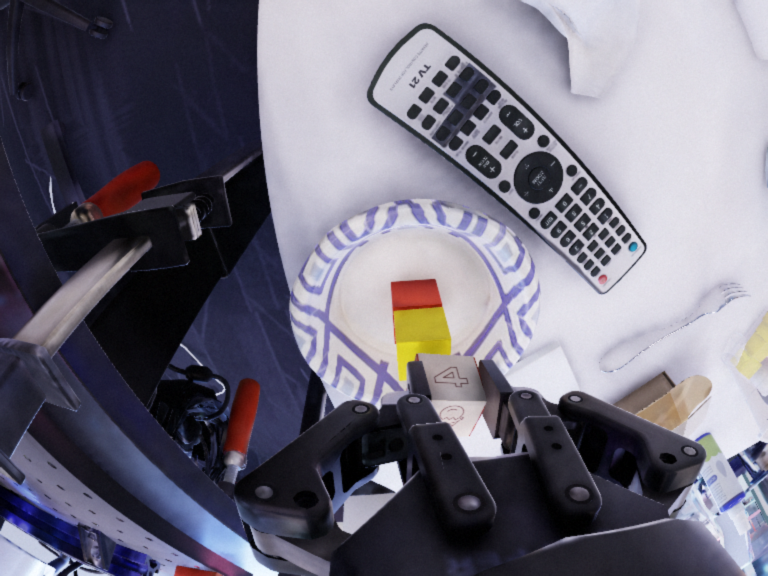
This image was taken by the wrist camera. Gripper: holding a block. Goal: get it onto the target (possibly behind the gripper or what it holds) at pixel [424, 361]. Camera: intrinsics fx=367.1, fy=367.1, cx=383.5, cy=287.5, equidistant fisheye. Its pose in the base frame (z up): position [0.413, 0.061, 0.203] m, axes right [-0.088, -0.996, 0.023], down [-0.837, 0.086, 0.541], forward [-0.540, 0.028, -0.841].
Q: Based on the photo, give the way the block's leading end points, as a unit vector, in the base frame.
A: [0.01, 0.01, -1.00]
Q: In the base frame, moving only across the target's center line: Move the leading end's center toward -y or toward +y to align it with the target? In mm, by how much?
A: +y, 5.9 mm
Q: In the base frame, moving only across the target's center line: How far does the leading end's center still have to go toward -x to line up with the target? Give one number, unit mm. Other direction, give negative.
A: +4.6
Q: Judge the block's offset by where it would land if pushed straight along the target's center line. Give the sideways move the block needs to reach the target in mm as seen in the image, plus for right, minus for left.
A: -6.4 mm
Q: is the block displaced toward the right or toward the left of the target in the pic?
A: toward the right
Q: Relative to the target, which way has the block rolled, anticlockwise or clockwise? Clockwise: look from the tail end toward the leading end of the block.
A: clockwise
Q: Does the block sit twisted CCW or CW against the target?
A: It sits twisted 13° CW.
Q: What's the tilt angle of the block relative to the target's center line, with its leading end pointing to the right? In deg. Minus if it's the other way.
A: -1
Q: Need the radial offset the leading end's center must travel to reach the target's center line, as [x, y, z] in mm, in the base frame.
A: [-4.6, 5.9, 0.0]
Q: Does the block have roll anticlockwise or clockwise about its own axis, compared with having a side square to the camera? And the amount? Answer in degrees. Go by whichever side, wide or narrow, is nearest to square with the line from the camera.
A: clockwise, 22°
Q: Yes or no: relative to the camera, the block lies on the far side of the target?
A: No
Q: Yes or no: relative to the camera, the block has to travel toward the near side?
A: No
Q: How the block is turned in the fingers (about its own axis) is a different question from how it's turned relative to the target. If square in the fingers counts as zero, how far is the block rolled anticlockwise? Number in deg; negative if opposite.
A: -8
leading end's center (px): [439, 374]
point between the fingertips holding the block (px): [448, 377]
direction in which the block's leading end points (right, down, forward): [-0.04, -0.55, 0.84]
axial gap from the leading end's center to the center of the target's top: 14.9 mm
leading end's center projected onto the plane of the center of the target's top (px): [435, 354]
